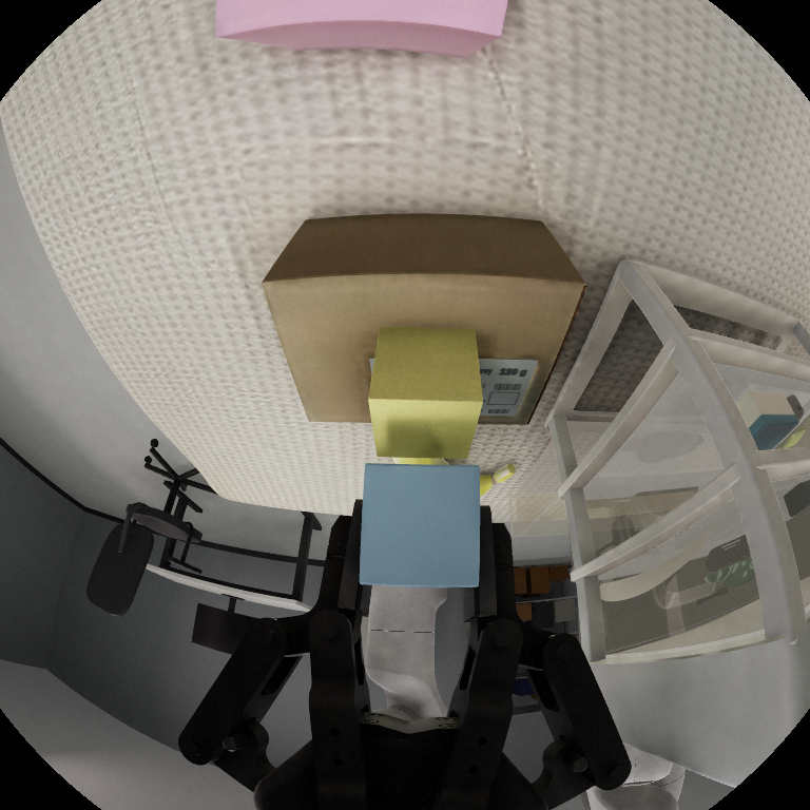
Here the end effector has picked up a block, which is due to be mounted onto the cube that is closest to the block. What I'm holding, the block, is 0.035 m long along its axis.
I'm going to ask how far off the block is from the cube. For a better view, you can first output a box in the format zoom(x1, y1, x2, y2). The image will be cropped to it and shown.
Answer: zoom(300, 330, 620, 650)
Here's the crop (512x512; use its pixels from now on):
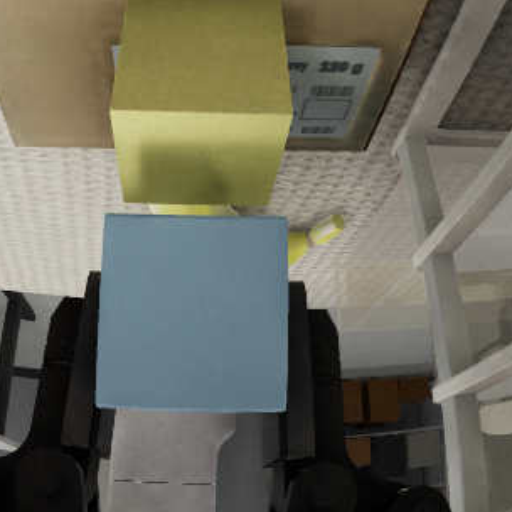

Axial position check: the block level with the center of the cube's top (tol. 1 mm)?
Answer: No

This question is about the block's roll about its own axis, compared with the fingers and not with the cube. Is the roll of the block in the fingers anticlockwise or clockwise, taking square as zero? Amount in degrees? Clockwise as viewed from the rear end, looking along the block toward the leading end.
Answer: 0°
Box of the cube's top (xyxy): [108, 109, 294, 207]
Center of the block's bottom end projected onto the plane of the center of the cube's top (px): [196, 178]
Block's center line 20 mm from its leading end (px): [193, 324]

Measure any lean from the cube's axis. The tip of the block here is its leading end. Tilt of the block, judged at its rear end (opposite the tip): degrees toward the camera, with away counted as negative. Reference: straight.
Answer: -19°

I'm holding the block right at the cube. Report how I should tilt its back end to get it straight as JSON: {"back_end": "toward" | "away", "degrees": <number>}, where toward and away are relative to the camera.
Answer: {"back_end": "toward", "degrees": 19}

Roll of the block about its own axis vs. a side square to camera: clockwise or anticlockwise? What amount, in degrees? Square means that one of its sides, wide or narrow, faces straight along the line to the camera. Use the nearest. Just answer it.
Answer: 0°
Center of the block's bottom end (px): [195, 228]

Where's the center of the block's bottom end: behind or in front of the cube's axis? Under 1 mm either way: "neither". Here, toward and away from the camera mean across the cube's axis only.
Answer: Behind

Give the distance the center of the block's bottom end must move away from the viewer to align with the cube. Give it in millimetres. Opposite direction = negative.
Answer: -5
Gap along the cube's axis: 12 mm
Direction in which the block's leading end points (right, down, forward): [0.03, -0.94, 0.34]
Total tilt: 19°
